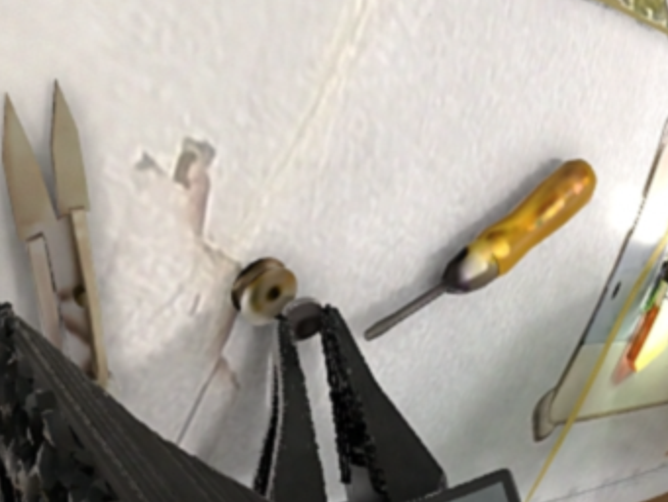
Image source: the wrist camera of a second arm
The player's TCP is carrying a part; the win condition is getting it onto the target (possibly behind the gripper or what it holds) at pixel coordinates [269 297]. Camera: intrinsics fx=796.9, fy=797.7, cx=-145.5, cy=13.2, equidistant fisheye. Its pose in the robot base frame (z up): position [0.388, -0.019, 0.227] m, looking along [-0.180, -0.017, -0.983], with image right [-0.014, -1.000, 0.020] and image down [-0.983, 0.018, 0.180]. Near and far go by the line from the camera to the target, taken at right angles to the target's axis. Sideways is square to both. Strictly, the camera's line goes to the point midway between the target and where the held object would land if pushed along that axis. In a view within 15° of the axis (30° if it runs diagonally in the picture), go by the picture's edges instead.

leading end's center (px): (301, 315)
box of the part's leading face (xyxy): [279, 296, 322, 334]
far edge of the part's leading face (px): (312, 328)
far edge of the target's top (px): (285, 313)
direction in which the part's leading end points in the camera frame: [0.21, -0.23, 0.95]
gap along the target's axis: 6 mm
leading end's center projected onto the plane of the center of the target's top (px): (293, 308)
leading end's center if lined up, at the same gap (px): (276, 304)
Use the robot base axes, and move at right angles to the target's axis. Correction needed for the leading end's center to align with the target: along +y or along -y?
+y
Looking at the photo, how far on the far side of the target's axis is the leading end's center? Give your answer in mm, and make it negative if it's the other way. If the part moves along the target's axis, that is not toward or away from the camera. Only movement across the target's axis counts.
13
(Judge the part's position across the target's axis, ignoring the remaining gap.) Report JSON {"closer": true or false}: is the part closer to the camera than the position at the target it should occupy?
{"closer": false}
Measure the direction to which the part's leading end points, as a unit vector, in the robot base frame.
[0.05, -0.23, -0.97]
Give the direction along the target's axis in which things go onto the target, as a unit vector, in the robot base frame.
[0.00, 0.00, -1.00]
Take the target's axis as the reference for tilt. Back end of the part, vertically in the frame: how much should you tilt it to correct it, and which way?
11°, up
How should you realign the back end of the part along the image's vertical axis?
Tilt it up
